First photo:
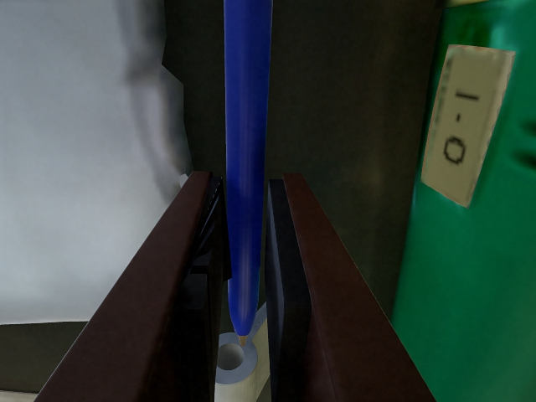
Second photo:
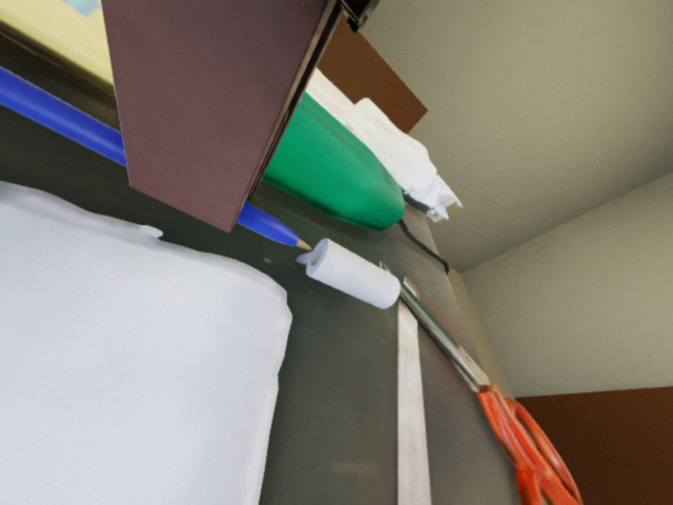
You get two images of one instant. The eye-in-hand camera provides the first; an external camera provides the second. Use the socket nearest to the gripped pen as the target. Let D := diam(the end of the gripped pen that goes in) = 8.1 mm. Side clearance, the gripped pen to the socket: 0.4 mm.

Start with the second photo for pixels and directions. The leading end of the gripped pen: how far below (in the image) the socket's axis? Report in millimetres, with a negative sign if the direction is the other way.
-2
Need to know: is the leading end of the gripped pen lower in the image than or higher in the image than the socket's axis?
higher
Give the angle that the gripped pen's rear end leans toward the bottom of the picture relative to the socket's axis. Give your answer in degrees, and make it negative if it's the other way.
-1
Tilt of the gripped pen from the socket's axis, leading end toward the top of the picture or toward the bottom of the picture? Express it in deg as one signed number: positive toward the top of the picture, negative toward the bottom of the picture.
-1
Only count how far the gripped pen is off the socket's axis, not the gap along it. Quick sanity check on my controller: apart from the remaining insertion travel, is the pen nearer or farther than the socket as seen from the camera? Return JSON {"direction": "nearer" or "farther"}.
{"direction": "farther"}
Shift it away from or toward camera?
Toward
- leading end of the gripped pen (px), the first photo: (242, 347)
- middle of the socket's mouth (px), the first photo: (229, 356)
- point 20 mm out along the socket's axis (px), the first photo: (227, 307)
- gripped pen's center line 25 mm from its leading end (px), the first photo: (243, 284)
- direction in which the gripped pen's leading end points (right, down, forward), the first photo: [-0.05, 0.89, 0.46]
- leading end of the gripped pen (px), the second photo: (312, 250)
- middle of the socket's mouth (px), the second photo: (316, 256)
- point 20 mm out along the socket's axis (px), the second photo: (270, 233)
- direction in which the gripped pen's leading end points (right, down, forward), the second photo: [0.80, 0.44, 0.39]
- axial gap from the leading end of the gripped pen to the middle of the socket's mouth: 2 mm
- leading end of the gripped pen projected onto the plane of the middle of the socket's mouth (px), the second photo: (315, 251)
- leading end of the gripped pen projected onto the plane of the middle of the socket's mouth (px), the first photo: (242, 350)
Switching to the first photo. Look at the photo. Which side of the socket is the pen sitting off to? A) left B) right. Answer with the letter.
B
